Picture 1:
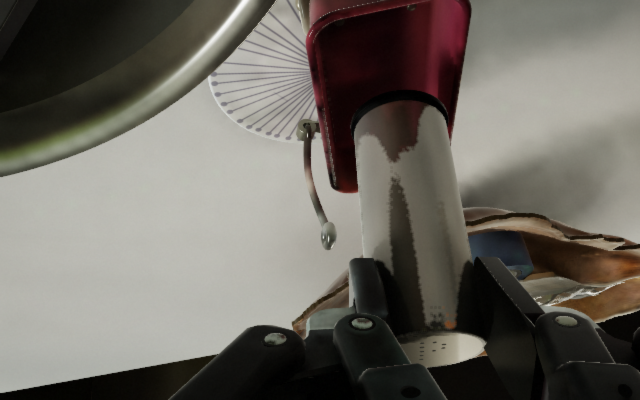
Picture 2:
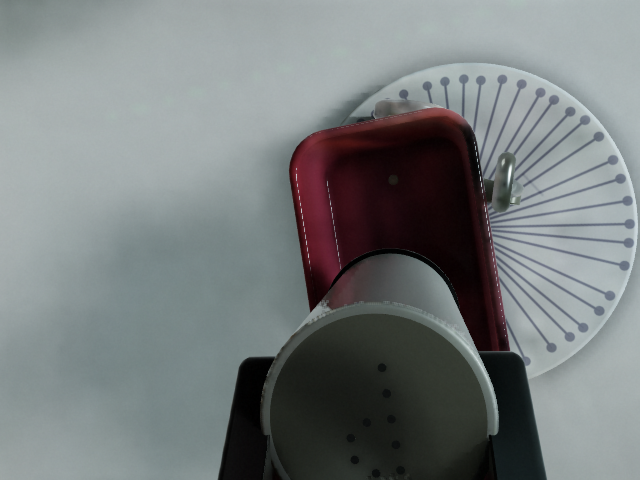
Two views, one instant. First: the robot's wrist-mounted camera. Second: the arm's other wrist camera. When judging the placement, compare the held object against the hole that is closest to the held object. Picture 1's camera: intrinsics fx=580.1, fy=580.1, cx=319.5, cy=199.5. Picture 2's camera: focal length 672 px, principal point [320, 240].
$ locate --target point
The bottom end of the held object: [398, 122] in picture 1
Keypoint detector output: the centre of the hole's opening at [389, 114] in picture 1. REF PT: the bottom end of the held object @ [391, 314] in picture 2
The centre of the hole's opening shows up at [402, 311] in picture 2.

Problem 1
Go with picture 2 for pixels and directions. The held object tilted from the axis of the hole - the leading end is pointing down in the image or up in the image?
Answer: up

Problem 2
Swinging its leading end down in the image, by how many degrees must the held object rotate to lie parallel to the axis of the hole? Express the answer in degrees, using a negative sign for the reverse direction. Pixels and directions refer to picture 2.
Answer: 2

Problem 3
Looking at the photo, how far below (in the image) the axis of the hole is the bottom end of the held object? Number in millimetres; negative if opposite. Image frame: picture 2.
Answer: 0

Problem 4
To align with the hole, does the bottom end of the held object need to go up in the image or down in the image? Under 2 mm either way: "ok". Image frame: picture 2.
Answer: ok

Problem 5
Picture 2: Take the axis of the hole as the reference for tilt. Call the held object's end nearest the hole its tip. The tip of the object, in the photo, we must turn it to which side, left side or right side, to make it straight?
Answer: right
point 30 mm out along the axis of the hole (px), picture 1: [409, 185]
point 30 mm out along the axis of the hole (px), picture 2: [382, 328]
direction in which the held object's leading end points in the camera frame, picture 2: [0.13, -0.06, 0.99]
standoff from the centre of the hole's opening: 4 mm
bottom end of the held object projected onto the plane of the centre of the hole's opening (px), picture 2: [393, 312]
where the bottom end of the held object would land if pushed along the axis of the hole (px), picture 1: [395, 112]
